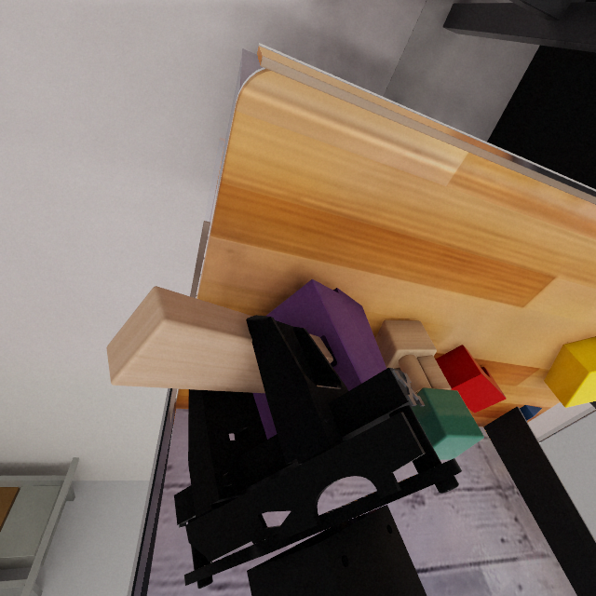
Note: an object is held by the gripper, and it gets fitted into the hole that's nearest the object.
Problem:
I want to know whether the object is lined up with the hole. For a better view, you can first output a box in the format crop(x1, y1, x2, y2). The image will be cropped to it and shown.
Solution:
crop(80, 220, 350, 490)
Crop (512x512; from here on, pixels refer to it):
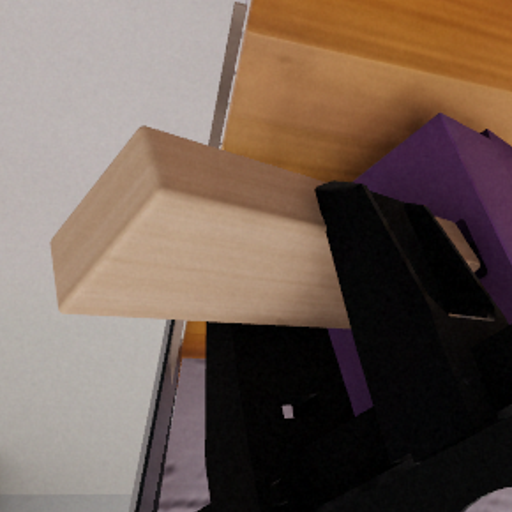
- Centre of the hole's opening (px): (431, 273)
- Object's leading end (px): (430, 277)
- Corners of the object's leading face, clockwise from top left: (383, 287), (454, 220), (483, 265), (407, 333)
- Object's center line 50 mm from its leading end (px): (289, 252)
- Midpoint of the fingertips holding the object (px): (312, 236)
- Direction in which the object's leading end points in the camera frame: [0.59, 0.26, 0.76]
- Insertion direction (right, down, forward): [0.59, 0.26, 0.76]
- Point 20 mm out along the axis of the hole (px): (384, 265)
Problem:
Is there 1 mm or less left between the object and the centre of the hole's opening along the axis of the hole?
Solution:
Yes
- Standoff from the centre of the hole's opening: 0.6 mm
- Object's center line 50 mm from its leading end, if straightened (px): (289, 253)
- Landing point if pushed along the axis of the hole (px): (432, 277)
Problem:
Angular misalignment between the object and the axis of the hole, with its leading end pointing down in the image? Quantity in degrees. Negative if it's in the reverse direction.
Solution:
0
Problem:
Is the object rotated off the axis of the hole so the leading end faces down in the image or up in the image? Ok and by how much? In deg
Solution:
0 degrees
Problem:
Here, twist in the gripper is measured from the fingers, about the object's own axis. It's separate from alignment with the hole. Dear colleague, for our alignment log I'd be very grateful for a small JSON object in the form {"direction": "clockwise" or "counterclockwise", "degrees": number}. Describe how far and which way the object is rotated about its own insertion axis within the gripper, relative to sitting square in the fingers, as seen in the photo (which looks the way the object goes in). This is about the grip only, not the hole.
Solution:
{"direction": "counterclockwise", "degrees": 8}
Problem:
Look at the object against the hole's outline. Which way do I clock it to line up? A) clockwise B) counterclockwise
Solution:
A
